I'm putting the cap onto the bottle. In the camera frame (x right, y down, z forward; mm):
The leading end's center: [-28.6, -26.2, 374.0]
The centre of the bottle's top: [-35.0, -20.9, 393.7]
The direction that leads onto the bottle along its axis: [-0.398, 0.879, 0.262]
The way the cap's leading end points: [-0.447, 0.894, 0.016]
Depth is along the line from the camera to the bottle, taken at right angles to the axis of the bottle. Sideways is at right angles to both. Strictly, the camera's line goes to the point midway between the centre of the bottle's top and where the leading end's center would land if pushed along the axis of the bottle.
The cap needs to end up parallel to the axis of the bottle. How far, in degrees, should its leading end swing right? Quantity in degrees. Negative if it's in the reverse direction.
4
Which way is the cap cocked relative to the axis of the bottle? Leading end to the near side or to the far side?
Near side
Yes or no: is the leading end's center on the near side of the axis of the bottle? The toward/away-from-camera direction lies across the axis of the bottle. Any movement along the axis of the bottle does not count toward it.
Yes
